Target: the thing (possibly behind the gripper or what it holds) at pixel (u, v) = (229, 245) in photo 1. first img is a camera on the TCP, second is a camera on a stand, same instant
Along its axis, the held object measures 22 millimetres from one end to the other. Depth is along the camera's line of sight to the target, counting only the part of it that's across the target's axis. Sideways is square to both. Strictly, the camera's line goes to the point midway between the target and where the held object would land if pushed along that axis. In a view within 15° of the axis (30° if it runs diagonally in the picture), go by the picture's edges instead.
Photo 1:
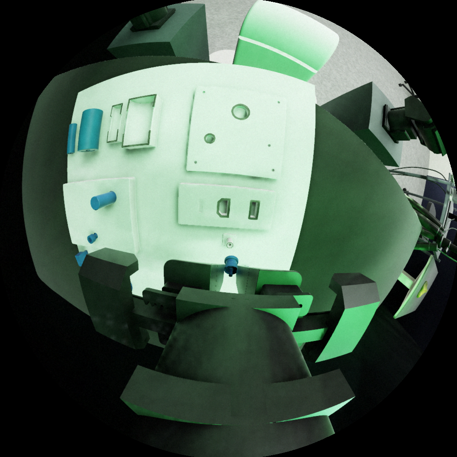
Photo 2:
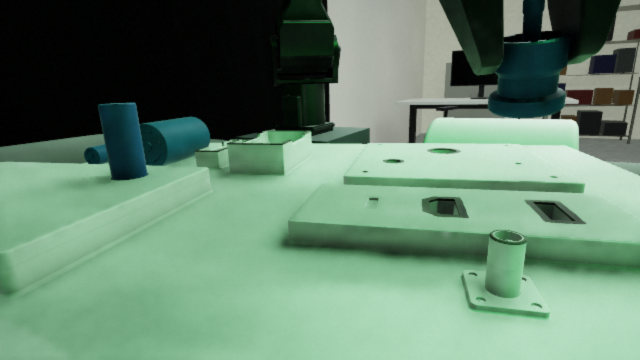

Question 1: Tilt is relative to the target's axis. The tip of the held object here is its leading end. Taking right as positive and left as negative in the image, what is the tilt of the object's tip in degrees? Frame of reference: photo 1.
7°

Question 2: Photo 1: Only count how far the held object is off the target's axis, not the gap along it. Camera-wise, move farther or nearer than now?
Nearer

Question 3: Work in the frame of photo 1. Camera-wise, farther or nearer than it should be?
Farther

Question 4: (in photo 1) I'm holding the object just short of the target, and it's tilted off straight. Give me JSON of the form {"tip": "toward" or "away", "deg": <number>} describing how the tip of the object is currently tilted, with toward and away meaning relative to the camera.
{"tip": "toward", "deg": 12}

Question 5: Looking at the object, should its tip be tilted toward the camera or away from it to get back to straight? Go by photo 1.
away

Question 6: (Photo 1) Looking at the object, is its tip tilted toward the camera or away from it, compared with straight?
toward
